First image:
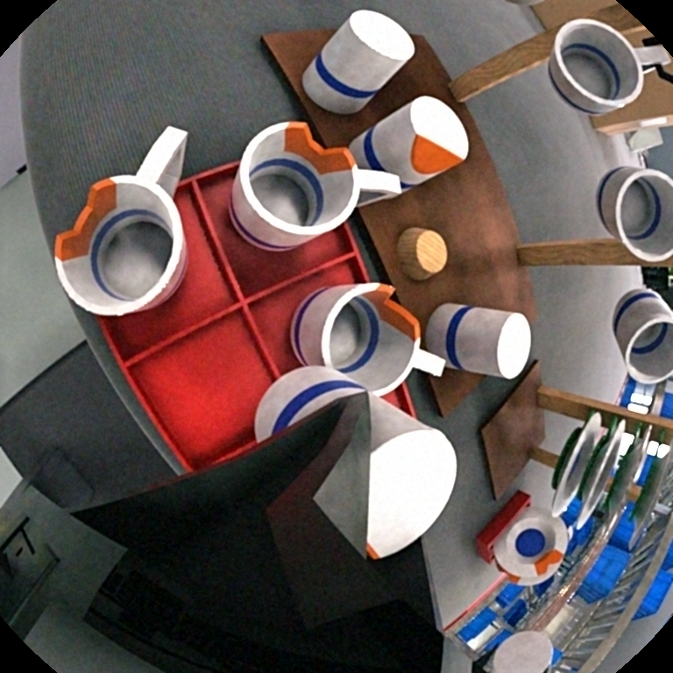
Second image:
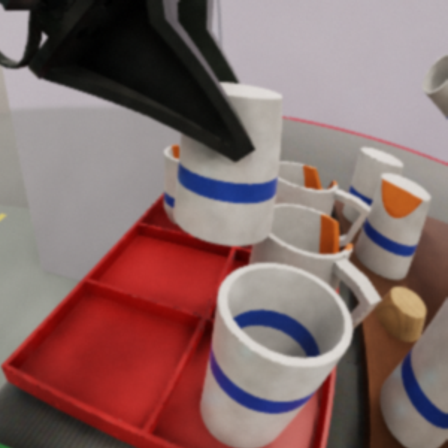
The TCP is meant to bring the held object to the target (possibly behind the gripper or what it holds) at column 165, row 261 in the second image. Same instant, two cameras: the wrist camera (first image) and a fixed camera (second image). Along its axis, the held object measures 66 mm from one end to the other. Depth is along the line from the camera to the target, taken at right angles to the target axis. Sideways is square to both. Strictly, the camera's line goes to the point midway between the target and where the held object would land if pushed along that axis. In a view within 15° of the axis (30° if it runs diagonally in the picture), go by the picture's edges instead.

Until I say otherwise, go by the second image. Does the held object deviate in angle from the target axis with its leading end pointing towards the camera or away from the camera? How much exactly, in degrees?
0°
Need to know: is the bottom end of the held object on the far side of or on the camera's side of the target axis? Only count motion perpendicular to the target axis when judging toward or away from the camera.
camera's side
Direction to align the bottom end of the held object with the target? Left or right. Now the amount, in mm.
left, 31.1 mm
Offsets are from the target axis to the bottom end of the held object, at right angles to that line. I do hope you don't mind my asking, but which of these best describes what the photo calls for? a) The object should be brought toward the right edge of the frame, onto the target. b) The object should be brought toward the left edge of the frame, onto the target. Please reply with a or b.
b
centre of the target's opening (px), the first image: (213, 395)
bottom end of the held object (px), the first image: (311, 421)
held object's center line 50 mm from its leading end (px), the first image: (370, 476)
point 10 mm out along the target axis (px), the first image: (214, 400)
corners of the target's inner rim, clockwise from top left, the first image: (125, 367), (242, 305), (296, 416), (194, 473)
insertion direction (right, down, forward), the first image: [-0.43, -0.12, 0.90]
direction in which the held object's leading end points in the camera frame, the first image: [-0.44, -0.11, 0.89]
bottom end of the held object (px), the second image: (222, 218)
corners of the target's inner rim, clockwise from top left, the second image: (137, 224), (232, 247), (203, 314), (87, 278)
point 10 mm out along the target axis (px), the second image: (166, 248)
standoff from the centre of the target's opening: 50.1 mm
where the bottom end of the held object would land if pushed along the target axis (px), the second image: (211, 292)
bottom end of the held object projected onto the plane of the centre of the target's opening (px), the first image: (282, 390)
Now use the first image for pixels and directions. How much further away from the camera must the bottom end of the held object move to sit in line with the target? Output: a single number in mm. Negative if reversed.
-17.3
